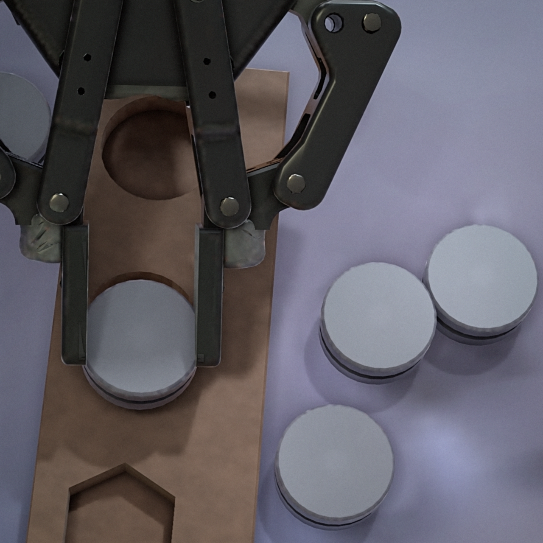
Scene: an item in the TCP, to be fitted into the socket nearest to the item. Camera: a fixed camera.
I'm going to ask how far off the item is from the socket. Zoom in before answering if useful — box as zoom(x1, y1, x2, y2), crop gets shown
zoom(0, 240, 280, 520)
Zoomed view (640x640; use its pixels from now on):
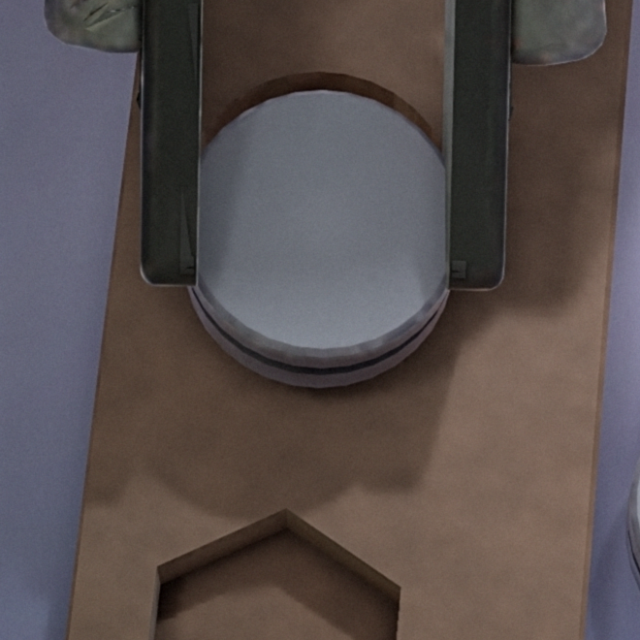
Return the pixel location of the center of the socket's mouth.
(318, 199)
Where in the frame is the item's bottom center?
(319, 260)
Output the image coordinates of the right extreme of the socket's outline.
(455, 196)
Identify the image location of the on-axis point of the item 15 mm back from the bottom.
(322, 222)
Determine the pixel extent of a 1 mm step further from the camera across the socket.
7.4
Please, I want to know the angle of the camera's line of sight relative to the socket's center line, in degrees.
19 degrees
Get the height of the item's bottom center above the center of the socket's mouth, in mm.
7.1 mm
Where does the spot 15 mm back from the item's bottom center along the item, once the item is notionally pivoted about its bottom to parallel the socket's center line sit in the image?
(318, 222)
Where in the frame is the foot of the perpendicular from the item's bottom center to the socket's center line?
(318, 181)
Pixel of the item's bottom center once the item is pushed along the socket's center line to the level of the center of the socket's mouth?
(319, 277)
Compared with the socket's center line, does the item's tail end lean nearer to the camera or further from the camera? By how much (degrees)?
0 degrees
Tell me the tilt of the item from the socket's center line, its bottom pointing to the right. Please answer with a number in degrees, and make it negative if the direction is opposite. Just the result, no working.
-2
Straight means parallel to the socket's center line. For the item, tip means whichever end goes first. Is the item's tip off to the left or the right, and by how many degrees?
The left, 2°
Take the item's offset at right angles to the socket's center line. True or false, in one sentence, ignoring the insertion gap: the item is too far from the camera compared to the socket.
False, it is not too far from the camera.
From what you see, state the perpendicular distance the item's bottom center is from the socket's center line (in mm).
10.4 mm
